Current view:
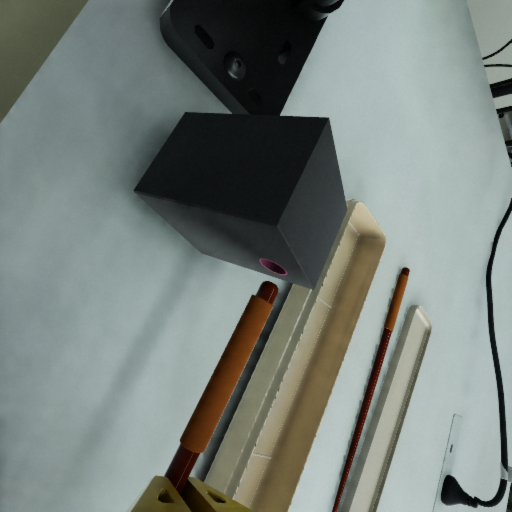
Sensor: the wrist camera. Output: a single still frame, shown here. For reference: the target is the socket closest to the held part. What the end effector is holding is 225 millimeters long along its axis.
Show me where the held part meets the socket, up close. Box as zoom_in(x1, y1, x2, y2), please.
zoom_in(200, 240, 350, 390)
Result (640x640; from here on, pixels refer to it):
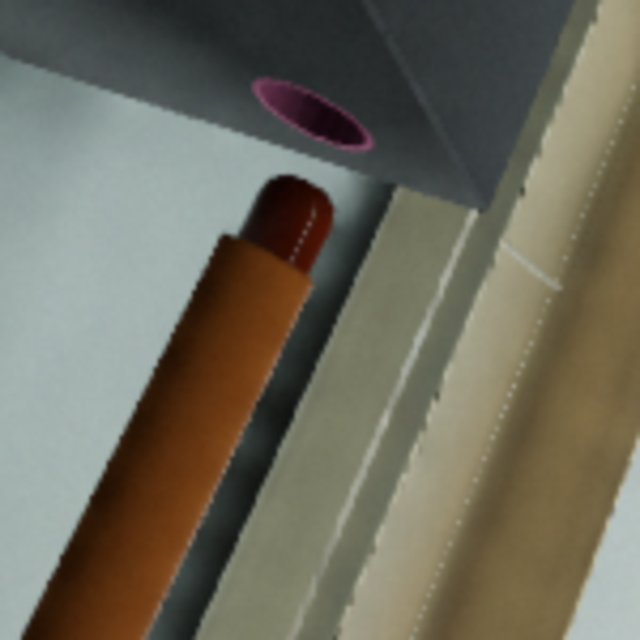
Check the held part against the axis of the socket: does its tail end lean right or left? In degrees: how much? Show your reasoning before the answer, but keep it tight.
Leading end at (307, 184)
30 mm back along its center line: (148, 505)
If it were straight, that would be at (157, 509)
The difference has a component of 10.1 px left
At about 12.28 px/mm, that's 10.1 / 12.28 = 0.8 mm
Its tail end leans asin(0.8 / 30) = 2° that way, so its leading end points right
=> 2° left
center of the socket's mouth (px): (312, 115)
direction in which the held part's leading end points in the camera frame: [0.45, -0.85, 0.27]
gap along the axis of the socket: 6.7 mm
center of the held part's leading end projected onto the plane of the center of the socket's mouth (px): (337, 117)
